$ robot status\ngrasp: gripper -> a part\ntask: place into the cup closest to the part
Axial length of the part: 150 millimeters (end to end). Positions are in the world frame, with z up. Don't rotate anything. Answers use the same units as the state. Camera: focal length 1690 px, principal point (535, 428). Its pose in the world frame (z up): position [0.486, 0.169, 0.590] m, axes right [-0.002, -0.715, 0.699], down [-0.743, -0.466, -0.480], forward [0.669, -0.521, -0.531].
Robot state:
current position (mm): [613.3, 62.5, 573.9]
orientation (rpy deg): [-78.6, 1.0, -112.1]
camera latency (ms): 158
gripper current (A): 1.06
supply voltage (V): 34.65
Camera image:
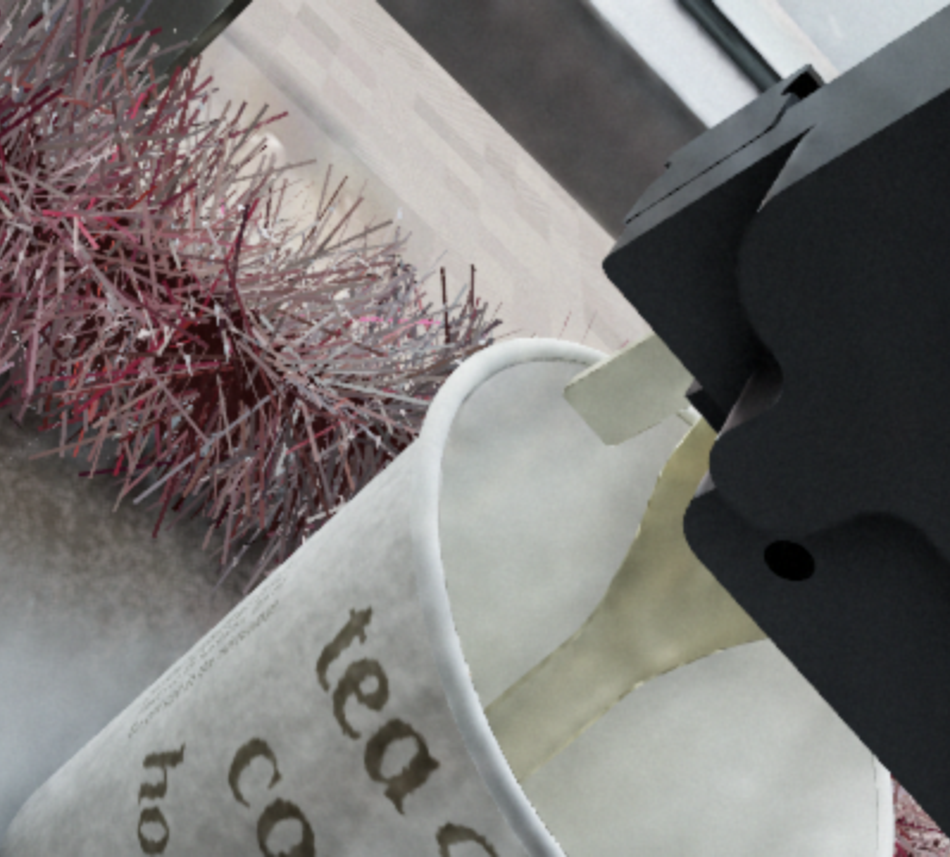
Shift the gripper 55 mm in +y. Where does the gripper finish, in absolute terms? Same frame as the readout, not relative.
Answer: [613.3, 117.5, 573.9]
